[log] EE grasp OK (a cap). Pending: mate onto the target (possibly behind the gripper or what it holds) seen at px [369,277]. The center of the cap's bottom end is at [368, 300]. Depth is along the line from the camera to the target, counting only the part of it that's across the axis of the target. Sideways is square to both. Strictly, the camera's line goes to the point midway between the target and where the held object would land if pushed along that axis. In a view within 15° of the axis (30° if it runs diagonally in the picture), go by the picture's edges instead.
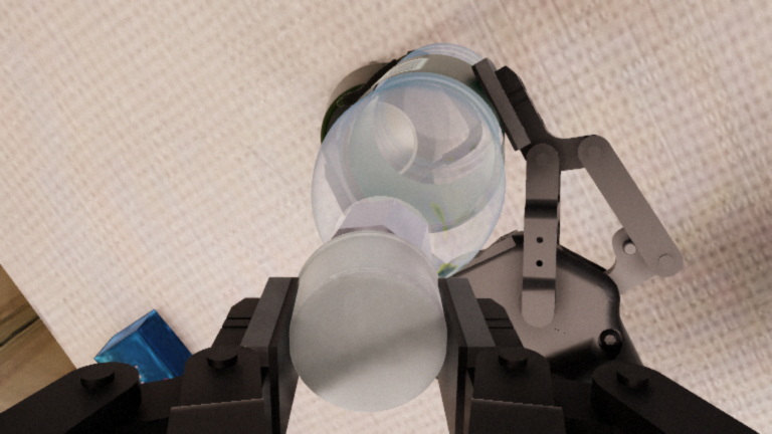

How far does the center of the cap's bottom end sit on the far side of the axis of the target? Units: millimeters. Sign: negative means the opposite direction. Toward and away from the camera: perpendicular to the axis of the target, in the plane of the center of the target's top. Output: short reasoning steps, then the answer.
Leading end at [368, 300], target at [369, 277]
Gap along the axis ≈ 4.8 mm
Pushed straight on, it lands at [372, 290]
Its miss has a component of 11.8 px farther from the camera
Scale that way ≈ 3.76 px/mm
Offset = 11.8 / 3.76 = 3.1 mm
So: 3.1
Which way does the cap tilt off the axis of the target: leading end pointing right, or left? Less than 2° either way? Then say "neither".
Left
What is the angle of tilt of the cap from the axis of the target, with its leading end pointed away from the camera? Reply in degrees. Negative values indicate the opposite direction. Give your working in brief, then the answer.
If it were straight, the cap would be seen about 30° from end-on
It's seen about 24° from end-on
Its back end leans 30 - 24 = 6° closer to the camera, so its leading end points farther from the camera
So: 6
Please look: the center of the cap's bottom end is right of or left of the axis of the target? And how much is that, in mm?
Right, 1.8 mm
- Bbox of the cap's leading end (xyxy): [293, 229, 442, 366]
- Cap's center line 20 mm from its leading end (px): [368, 341]
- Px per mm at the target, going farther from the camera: 3.8
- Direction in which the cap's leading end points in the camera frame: [-0.02, -0.30, 0.95]
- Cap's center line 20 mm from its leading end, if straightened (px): [350, 346]
